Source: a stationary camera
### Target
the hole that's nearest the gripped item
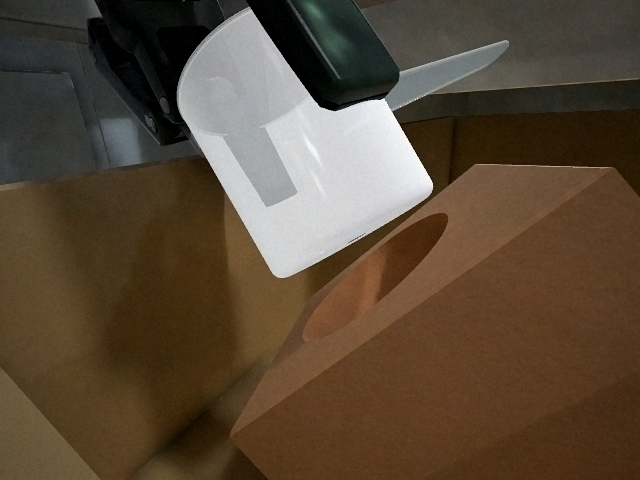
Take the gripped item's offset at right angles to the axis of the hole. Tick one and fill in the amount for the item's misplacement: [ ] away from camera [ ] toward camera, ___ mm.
Toward camera, 2.0 mm
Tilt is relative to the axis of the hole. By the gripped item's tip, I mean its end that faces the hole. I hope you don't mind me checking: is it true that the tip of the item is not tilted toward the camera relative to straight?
No
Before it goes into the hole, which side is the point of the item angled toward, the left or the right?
It's angled toward the left.
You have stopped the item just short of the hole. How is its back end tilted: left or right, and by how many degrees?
Right, 12°
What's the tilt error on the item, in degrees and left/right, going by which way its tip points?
12° left
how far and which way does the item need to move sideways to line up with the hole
3.1 mm left
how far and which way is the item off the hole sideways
3.1 mm right
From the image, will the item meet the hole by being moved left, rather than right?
Yes
